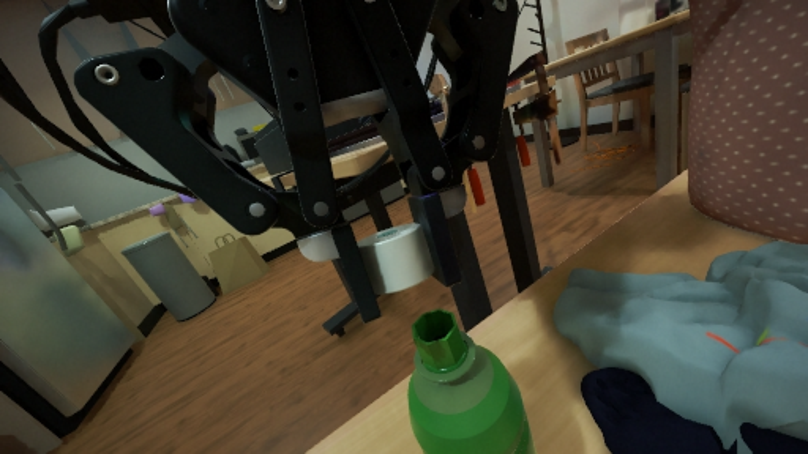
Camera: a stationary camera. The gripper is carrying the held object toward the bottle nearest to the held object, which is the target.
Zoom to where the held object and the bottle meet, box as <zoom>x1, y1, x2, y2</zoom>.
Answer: <zoom>310, 150, 570, 410</zoom>
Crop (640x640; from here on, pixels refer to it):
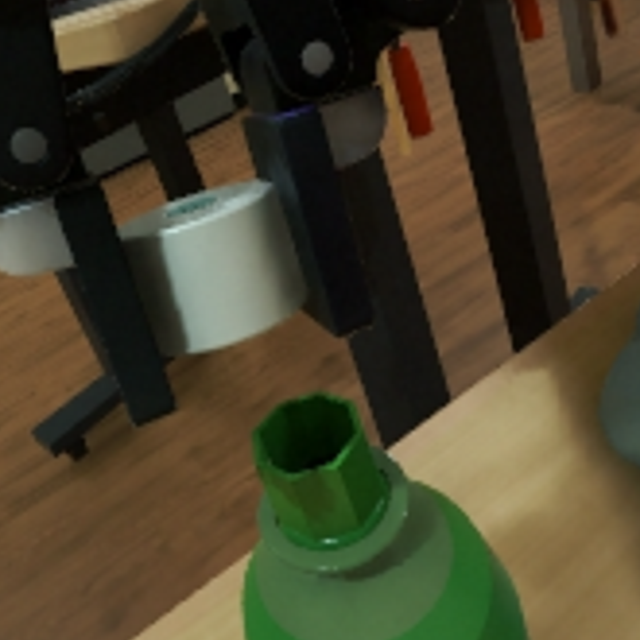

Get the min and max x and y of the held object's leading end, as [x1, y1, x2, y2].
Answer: [146, 281, 309, 357]

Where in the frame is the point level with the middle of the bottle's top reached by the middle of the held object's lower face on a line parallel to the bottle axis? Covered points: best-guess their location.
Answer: (290, 470)

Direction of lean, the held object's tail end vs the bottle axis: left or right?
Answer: Right

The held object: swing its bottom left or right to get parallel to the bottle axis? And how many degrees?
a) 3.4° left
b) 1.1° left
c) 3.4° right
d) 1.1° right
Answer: c

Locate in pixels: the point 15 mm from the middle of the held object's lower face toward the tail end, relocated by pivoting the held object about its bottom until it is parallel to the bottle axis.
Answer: (198, 243)

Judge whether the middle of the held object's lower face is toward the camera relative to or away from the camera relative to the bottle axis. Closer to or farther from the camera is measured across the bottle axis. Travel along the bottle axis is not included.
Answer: Toward

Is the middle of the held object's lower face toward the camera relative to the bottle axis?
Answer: Yes

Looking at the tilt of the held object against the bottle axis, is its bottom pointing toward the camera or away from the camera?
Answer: Toward

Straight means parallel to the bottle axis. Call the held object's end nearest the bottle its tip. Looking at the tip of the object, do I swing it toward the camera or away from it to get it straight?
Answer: Away

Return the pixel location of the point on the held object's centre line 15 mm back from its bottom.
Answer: (201, 236)

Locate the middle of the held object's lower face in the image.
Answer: (227, 316)

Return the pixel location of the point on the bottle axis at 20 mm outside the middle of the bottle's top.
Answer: (275, 355)

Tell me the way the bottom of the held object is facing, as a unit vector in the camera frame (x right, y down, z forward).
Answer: [0.30, 0.94, 0.14]

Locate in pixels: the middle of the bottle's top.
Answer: (305, 432)
